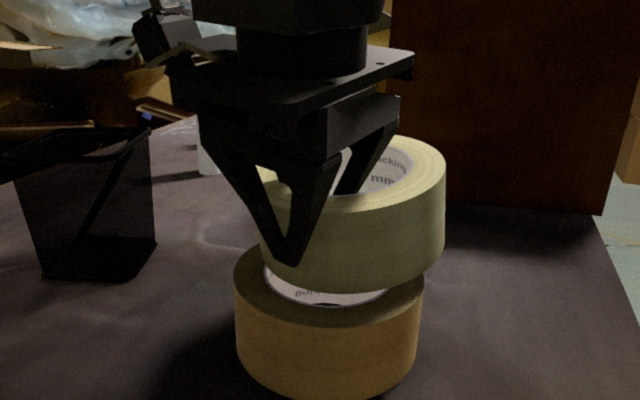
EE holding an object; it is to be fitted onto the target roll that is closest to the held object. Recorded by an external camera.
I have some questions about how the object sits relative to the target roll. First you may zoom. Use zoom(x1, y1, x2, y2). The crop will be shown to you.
zoom(140, 20, 520, 400)
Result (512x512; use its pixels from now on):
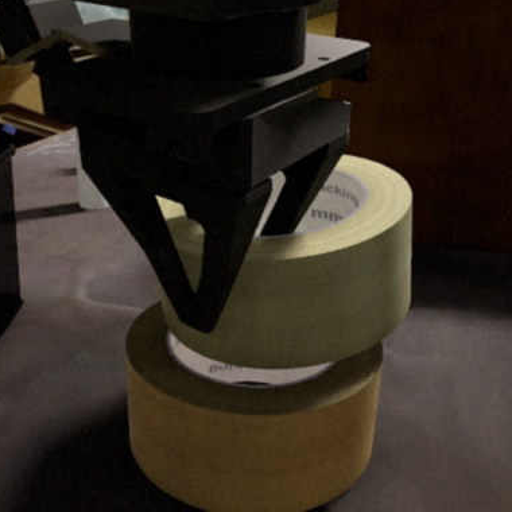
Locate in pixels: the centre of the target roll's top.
(254, 336)
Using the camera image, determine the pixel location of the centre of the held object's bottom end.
(284, 292)
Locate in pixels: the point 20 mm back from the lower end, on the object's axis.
(281, 254)
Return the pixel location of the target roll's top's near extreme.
(246, 415)
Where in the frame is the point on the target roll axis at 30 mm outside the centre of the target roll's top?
(256, 274)
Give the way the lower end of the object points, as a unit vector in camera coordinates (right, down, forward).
[0.10, 0.89, 0.45]
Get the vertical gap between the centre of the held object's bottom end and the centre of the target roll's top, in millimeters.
12.8
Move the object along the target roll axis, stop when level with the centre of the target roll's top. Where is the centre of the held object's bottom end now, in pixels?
(283, 317)
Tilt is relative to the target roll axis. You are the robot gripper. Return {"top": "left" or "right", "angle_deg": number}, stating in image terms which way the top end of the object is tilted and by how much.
{"top": "left", "angle_deg": 7}
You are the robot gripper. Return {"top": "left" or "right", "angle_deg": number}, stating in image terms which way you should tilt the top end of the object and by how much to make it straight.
{"top": "right", "angle_deg": 7}
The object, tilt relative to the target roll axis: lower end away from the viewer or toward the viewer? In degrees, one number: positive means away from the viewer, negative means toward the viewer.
5
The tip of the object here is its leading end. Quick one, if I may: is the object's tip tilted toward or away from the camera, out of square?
Away
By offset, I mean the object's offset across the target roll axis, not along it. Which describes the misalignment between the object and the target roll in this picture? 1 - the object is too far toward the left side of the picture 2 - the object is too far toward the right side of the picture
2
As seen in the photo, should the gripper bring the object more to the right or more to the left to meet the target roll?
It should bring it more to the left.
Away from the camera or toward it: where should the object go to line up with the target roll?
Toward it
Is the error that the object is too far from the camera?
Yes
